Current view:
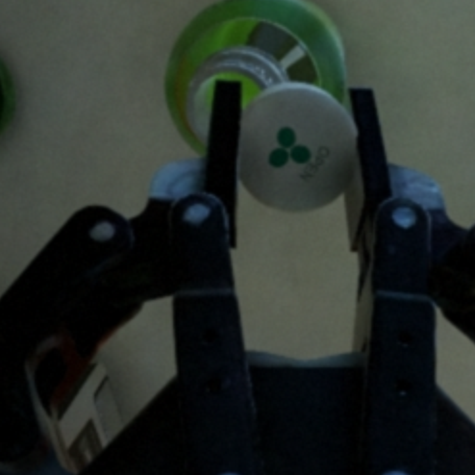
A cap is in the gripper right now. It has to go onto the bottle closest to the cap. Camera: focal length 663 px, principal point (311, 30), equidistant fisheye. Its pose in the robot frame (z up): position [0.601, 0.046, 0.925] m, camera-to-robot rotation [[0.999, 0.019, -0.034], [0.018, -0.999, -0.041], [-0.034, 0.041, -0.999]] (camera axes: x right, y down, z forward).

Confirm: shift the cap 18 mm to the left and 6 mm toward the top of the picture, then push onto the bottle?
No. Swing the cap's back end 7° to the left and 2° toward the bottom of the picture, pivoting on its leading end. Then make that move, and guide it straight on.
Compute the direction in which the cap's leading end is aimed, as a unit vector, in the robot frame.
[-0.12, -0.04, -0.99]
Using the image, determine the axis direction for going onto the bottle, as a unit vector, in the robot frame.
[0.00, 0.00, -1.00]
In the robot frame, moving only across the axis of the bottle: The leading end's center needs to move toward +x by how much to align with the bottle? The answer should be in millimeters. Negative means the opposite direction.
-18
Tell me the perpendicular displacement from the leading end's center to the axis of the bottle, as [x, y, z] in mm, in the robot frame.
[-18.2, 5.4, 0.0]
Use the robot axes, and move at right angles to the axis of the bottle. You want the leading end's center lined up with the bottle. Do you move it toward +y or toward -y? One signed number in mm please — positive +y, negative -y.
5
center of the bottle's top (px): (229, 109)
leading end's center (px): (292, 140)
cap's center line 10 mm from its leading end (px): (295, 147)
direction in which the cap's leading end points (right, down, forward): [-0.09, 0.00, 1.00]
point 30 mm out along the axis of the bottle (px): (209, 130)
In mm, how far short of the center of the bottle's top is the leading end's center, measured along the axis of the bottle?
Hard to tell when looking along the axis: probably 3 to 22 mm. A side view would help.
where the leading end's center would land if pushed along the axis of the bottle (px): (295, 131)
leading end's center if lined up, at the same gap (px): (222, 117)
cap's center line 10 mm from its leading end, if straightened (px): (290, 148)
